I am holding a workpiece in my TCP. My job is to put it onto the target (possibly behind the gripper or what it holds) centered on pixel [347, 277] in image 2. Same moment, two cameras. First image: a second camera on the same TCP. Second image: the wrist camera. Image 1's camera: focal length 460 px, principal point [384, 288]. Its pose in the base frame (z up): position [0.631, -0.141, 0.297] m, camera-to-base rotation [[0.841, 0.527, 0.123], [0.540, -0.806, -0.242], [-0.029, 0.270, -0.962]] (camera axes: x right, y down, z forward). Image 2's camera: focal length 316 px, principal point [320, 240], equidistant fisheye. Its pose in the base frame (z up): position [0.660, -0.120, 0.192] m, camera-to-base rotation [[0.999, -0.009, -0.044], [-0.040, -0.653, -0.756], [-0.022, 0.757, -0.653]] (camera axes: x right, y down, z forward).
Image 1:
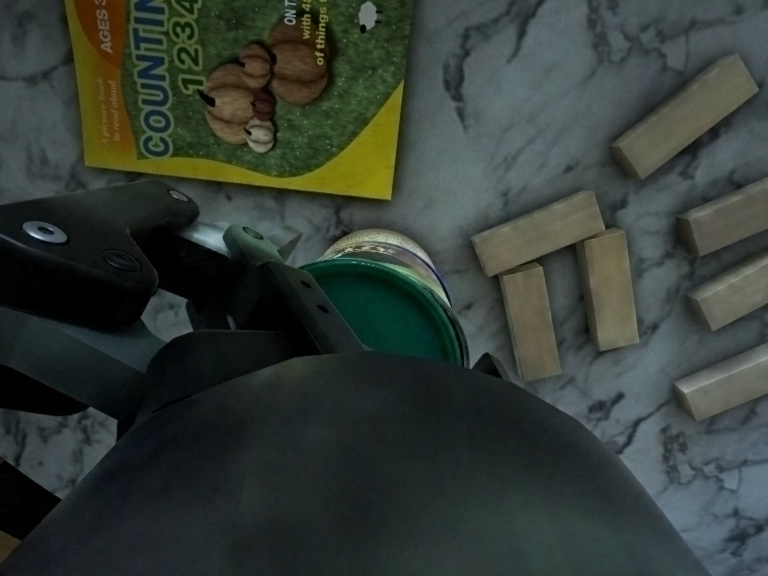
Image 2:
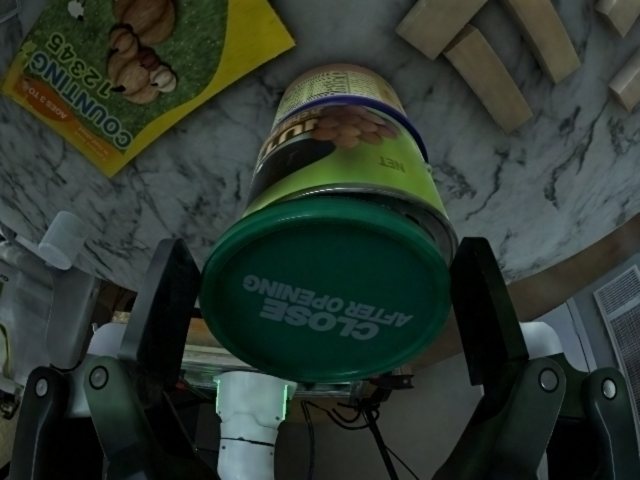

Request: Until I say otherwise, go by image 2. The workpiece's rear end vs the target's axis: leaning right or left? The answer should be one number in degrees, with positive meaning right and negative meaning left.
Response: 1
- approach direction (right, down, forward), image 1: [0.03, -0.27, 0.96]
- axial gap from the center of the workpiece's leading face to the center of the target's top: 0.012 m
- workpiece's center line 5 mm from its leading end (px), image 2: [325, 317]
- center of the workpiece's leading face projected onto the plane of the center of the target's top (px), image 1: [348, 359]
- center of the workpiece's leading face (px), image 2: [325, 306]
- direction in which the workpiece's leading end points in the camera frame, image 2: [0.02, -0.59, 0.80]
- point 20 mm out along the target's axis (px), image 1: [361, 393]
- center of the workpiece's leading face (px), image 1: [344, 373]
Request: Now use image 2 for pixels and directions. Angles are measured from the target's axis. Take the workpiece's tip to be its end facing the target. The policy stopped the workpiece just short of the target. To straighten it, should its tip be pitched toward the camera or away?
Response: Its tip should be pitched toward the camera.
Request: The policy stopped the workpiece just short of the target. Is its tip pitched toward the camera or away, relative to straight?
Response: Its tip is pitched away from the camera.
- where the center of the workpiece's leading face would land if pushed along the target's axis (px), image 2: [325, 277]
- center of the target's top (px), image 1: [364, 368]
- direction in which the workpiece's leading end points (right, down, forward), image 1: [-0.10, -0.09, 0.99]
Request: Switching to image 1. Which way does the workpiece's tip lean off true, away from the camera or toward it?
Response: Away
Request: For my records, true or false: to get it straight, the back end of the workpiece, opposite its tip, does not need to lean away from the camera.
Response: False
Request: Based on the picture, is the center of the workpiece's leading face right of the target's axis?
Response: no
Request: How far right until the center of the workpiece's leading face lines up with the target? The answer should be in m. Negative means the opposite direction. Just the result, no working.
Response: 0.007
